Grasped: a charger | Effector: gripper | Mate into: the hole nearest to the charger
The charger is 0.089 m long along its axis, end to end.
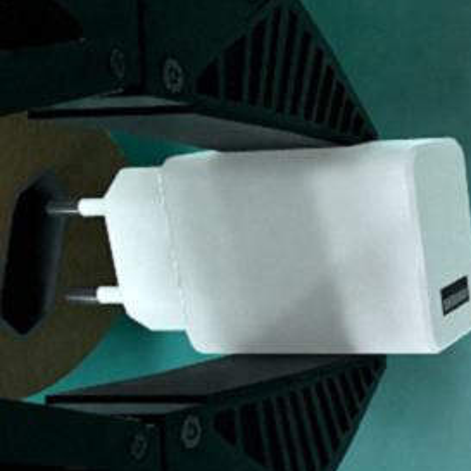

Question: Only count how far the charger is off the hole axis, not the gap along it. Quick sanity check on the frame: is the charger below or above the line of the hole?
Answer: Above
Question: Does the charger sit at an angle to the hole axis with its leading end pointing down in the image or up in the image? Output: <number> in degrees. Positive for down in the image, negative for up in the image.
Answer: 13
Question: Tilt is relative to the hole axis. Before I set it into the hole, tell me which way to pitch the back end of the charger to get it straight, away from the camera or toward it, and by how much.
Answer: Away from the camera by 5°
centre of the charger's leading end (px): (57,252)
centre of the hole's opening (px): (34,255)
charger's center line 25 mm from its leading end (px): (160,250)
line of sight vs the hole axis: 50 degrees
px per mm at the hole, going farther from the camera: 3.6
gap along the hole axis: 5.4 mm
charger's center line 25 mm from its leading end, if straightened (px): (162,279)
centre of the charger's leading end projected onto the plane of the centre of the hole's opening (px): (35,246)
